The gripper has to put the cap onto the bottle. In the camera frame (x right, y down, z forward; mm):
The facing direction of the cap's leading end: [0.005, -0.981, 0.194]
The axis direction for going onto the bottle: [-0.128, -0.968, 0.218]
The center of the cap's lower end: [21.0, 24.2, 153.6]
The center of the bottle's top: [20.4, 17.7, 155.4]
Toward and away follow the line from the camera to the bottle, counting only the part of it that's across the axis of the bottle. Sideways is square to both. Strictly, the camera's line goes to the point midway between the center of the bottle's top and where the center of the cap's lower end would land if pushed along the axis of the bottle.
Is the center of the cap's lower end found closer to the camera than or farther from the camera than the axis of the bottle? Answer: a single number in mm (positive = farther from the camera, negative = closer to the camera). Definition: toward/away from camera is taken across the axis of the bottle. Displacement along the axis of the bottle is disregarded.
-0.3
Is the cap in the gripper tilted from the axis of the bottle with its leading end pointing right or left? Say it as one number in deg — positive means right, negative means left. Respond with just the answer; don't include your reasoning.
8
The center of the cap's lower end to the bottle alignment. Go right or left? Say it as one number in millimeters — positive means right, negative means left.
0.2
